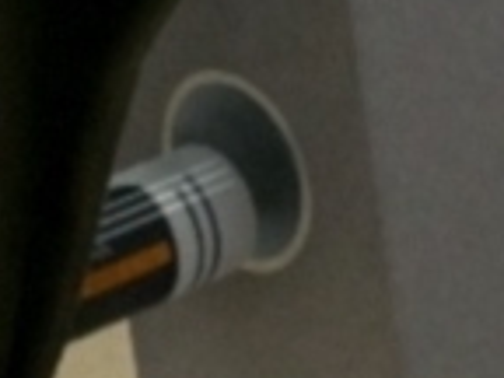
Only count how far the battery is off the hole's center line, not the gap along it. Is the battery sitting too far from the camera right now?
Yes
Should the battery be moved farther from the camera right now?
No
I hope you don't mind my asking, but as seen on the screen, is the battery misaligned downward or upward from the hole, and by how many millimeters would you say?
Downward, 2 mm
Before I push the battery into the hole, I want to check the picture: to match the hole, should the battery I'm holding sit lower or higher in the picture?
higher
